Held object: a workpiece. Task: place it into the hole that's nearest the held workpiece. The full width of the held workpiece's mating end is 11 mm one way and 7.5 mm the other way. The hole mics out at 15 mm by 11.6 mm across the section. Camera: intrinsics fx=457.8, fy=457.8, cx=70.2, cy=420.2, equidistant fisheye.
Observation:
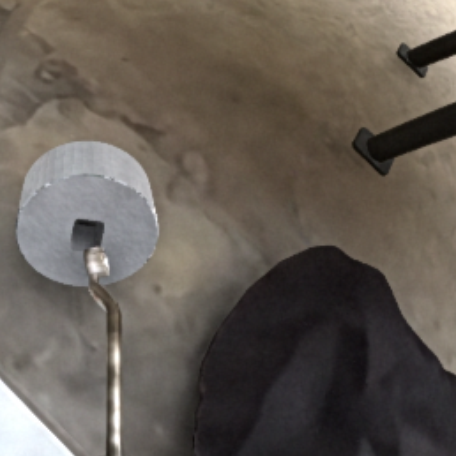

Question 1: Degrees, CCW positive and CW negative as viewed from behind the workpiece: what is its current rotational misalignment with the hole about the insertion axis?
23.1°
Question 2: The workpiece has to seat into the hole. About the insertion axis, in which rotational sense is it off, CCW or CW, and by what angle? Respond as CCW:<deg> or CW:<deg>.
CCW:23.1
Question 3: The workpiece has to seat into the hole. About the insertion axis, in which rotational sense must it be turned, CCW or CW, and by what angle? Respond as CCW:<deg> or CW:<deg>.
CW:23.1
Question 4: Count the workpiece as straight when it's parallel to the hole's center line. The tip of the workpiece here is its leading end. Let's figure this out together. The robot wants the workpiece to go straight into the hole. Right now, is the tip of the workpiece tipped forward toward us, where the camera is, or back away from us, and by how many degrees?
Forward toward us, 15.8 degrees.
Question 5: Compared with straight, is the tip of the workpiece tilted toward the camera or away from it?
The tip is tilted 15.8° toward the camera.
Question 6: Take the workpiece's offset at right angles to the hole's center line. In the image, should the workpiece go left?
Yes
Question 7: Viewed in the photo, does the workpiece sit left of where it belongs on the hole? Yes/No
No
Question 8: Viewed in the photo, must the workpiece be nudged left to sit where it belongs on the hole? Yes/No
Yes
